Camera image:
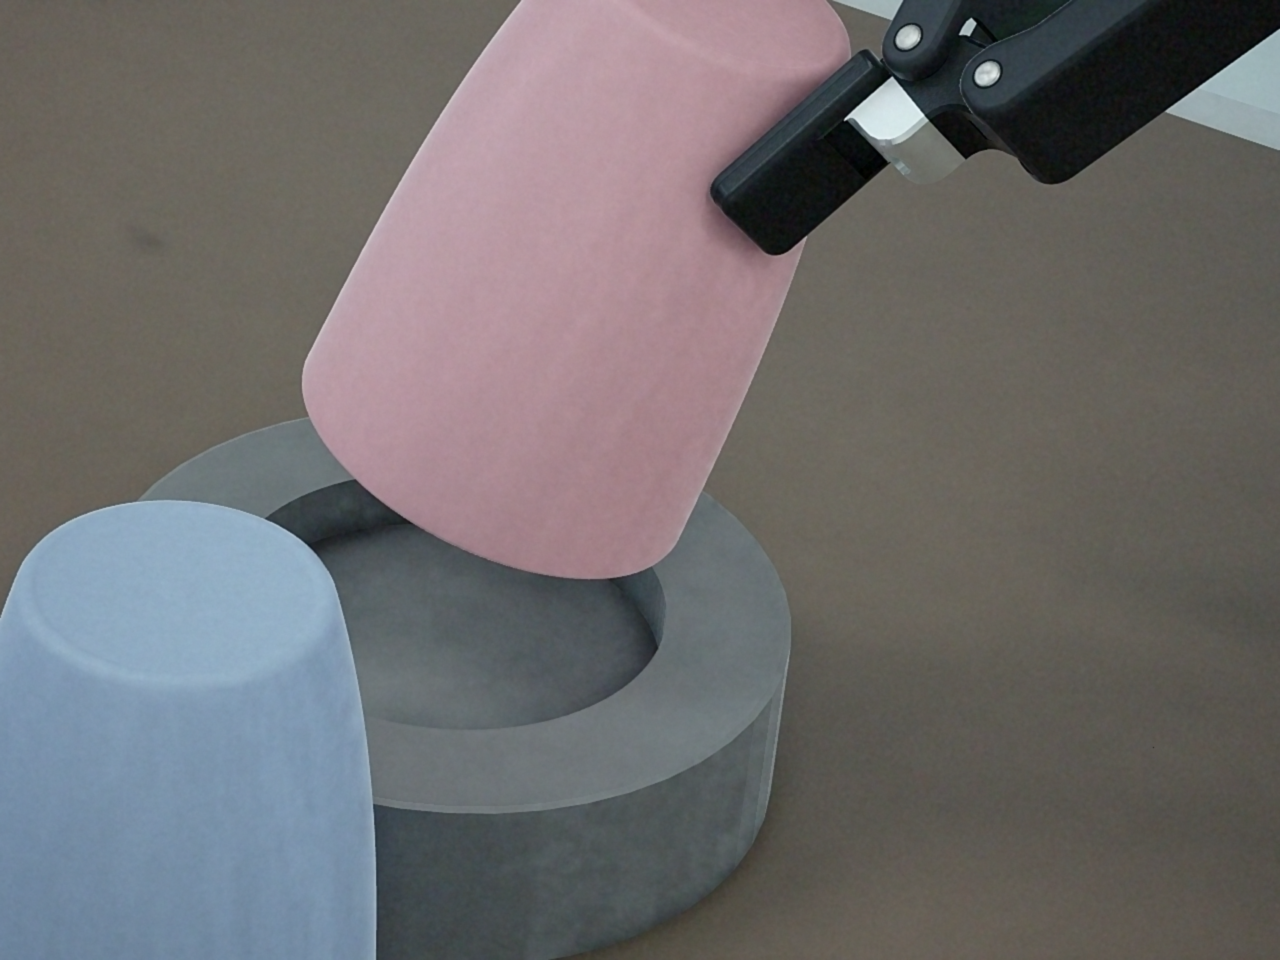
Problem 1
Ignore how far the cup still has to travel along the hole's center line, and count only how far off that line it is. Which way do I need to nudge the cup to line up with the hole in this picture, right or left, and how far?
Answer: Left, 6.0 mm

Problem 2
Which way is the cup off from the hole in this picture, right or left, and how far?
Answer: Right, 6.0 mm

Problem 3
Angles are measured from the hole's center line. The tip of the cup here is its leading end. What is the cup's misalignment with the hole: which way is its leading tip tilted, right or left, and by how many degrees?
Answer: Left, 18 degrees

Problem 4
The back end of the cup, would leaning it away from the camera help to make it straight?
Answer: No

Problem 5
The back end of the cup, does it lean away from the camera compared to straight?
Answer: Yes

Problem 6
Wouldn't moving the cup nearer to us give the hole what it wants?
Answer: Yes
